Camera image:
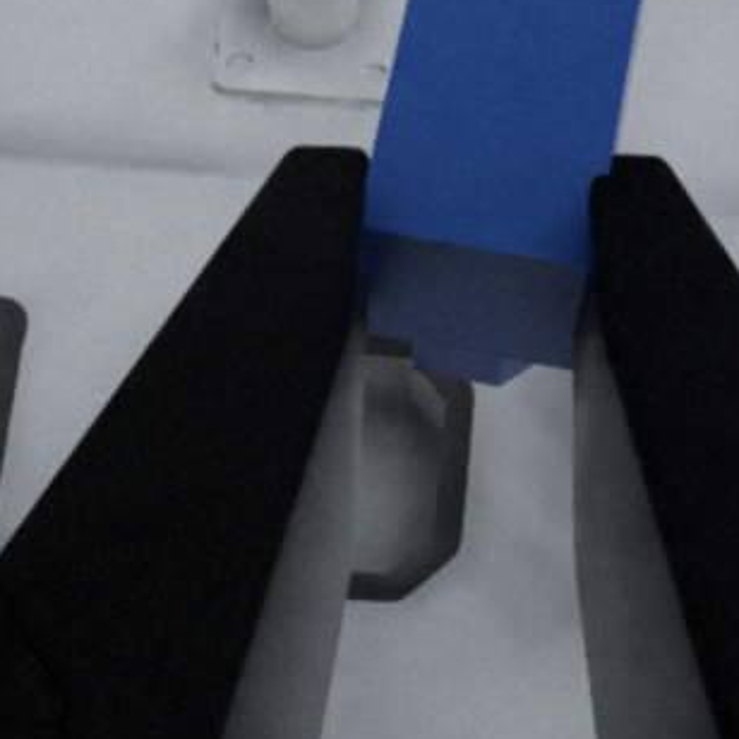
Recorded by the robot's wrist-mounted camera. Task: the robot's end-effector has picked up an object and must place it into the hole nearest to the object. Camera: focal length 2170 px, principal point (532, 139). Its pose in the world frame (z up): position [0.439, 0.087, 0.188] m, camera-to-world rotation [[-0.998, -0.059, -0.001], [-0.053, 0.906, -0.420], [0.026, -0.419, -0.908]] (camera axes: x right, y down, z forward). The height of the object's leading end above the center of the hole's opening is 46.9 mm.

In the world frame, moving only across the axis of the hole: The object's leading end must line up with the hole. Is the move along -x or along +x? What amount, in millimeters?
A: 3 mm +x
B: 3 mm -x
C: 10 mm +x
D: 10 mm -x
C
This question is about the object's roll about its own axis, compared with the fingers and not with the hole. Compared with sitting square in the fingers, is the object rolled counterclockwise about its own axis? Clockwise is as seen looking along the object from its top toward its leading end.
no
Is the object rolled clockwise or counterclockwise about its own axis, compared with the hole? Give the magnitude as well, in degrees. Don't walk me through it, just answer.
clockwise, 7.6°
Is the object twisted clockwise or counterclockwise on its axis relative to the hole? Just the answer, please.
clockwise
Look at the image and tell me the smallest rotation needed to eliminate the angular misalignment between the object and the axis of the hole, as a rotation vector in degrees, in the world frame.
[1, 0, 0]
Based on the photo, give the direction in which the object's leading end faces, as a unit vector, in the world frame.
[0.00, -0.02, -1.00]
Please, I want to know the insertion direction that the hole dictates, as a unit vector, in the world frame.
[0.00, 0.00, -1.00]
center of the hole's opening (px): (380, 461)
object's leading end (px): (505, 249)
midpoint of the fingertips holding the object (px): (453, 221)
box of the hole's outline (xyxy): [313, 352, 444, 571]
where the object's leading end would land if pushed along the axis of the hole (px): (497, 461)
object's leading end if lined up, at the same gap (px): (352, 247)
